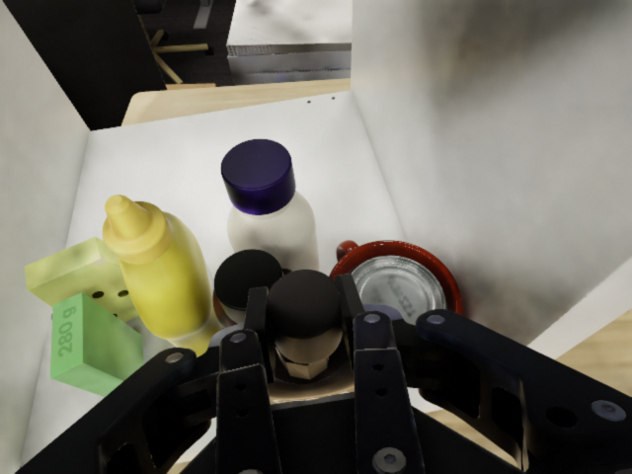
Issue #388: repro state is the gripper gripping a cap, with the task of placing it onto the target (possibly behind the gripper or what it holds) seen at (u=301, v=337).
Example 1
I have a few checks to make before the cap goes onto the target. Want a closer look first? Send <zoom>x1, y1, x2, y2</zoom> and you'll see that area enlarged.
<zoom>240, 280, 380, 420</zoom>
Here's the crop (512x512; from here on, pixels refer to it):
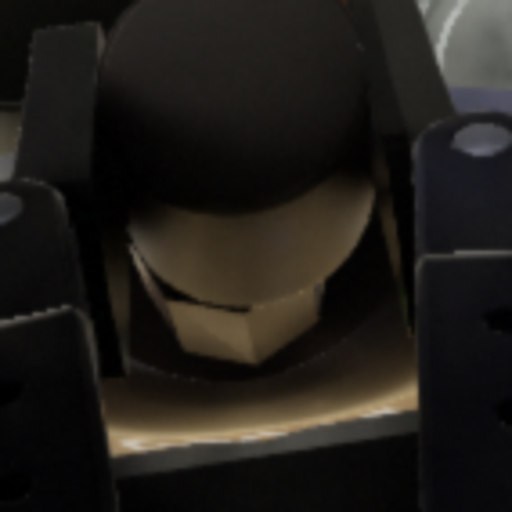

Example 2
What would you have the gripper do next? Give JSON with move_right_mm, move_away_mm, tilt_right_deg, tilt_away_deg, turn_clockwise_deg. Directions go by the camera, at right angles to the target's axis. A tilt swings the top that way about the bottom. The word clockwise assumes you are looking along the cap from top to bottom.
{"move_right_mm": -3.4, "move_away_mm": 0.3, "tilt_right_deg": -1, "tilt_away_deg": -4, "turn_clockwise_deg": 0}

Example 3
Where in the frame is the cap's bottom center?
[248, 180]

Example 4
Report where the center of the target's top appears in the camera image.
[226, 211]

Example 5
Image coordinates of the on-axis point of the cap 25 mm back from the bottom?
[233, 77]

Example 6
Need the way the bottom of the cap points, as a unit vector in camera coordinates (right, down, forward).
[0.05, 0.61, 0.79]

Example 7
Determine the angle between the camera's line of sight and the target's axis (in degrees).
20 degrees

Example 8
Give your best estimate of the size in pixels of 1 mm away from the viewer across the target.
7.9

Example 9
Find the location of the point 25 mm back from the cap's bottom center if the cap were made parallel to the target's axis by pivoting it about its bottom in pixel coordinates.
[231, 92]

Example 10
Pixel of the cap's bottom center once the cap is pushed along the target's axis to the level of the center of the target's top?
[253, 207]

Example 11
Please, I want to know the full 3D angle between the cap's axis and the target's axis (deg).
4 degrees
